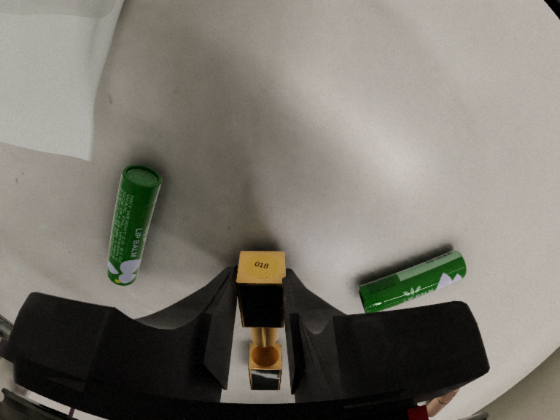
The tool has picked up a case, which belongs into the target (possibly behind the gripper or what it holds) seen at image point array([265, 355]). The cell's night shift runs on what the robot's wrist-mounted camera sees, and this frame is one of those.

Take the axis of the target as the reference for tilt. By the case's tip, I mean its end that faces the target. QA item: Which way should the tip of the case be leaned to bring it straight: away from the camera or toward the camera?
The tip should be leaned 4° toward the camera.

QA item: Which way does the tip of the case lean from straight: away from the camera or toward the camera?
The tip leans 4° away from the camera.
